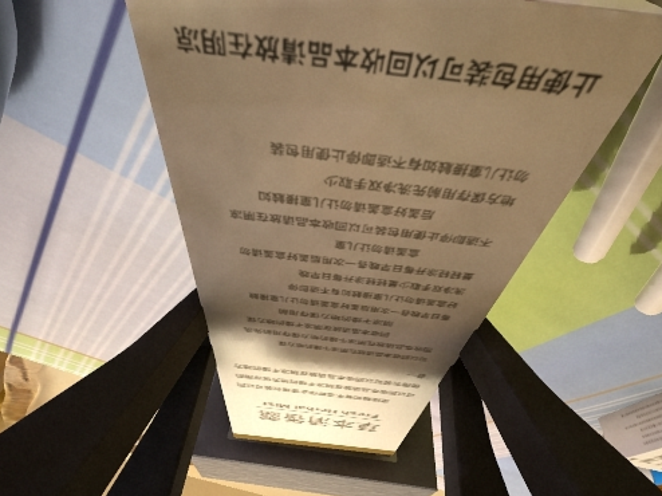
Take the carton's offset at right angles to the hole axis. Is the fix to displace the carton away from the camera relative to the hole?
Yes
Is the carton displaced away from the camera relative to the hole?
No
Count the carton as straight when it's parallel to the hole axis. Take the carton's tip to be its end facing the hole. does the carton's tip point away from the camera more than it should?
no
